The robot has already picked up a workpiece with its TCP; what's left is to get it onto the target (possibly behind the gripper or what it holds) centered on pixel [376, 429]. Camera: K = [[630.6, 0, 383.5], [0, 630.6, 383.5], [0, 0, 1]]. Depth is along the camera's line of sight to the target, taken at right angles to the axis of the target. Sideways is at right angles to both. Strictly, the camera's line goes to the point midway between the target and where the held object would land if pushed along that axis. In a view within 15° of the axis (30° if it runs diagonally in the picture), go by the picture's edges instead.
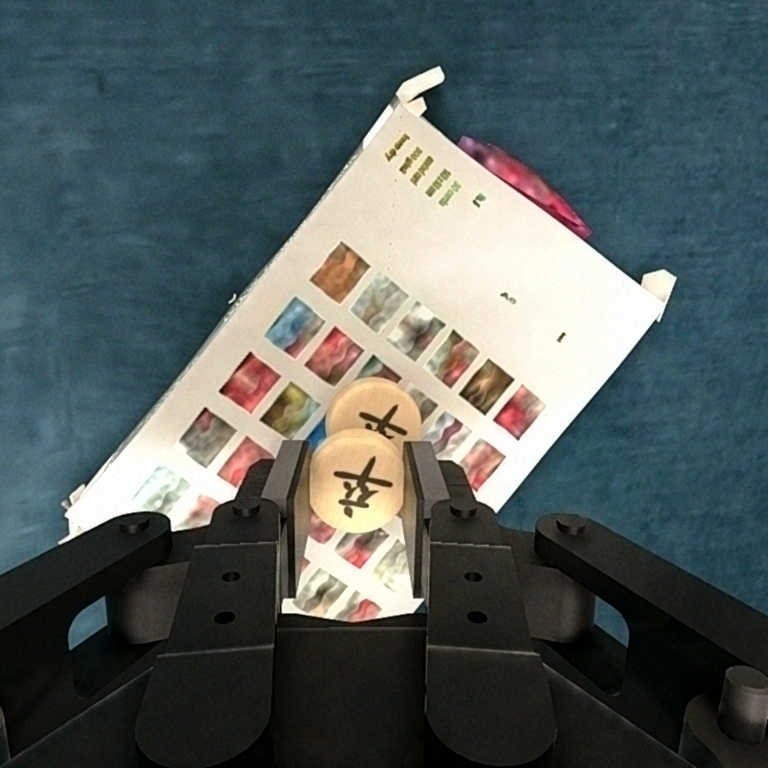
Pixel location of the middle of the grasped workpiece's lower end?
[357, 473]

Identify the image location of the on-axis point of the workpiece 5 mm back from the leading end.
[356, 480]

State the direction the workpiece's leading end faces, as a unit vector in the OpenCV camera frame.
[-0.03, -0.18, 0.98]

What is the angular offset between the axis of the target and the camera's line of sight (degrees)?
16.4°

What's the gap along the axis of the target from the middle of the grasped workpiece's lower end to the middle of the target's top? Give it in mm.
1.8 mm

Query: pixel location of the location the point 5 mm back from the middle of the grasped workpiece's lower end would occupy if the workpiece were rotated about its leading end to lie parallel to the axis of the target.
[359, 479]

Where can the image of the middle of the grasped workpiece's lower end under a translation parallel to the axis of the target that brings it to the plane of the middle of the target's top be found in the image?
[356, 471]

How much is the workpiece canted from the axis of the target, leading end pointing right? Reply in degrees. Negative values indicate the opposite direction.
7.5

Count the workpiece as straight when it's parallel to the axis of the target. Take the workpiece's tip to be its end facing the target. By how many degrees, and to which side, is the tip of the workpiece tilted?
7.5° to the right

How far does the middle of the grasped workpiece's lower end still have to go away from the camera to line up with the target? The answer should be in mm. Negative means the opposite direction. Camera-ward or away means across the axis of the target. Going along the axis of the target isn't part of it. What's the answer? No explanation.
-7.7

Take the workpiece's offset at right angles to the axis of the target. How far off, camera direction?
7.7 mm too far from the camera.
